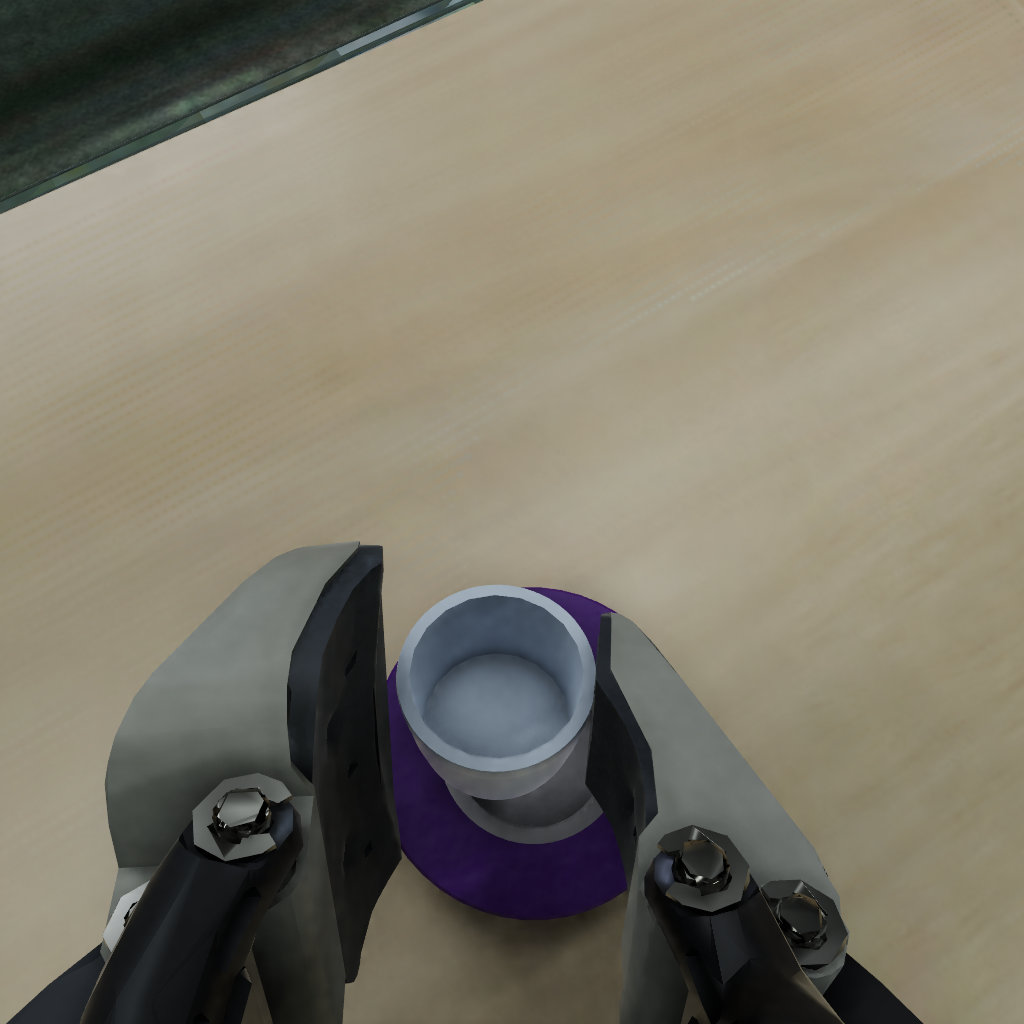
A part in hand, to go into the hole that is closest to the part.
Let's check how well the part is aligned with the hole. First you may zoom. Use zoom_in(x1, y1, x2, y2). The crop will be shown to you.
zoom_in(230, 520, 640, 930)
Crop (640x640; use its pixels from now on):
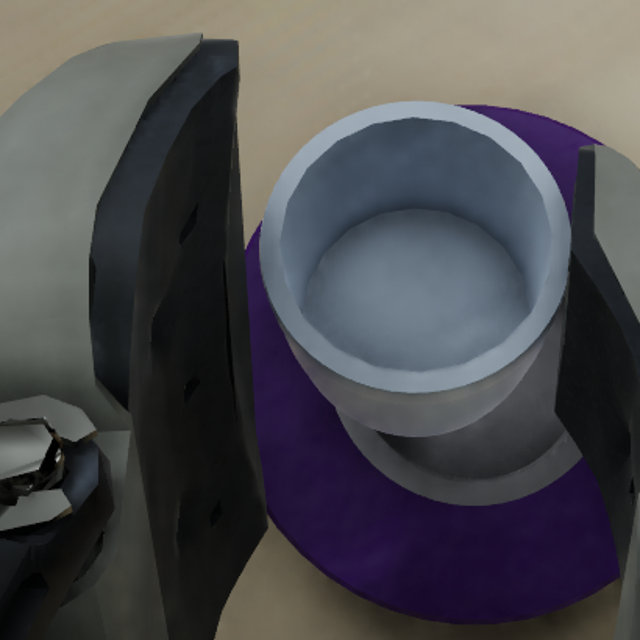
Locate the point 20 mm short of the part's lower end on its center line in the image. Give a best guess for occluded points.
x=416, y=249
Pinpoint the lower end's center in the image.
x=416, y=322
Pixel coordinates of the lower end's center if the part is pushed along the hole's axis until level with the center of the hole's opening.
x=416, y=334
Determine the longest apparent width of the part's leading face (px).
233 px
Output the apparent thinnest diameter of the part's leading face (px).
224 px
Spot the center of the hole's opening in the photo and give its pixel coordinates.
x=472, y=348
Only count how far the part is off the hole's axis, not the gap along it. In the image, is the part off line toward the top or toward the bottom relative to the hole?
Toward the top
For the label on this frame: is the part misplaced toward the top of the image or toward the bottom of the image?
Top
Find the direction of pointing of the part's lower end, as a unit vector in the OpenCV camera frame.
[-0.01, 0.55, 0.83]
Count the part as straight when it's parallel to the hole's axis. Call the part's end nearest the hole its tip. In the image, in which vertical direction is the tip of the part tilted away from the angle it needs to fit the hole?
Down
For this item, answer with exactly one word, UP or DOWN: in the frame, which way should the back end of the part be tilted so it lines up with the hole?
DOWN
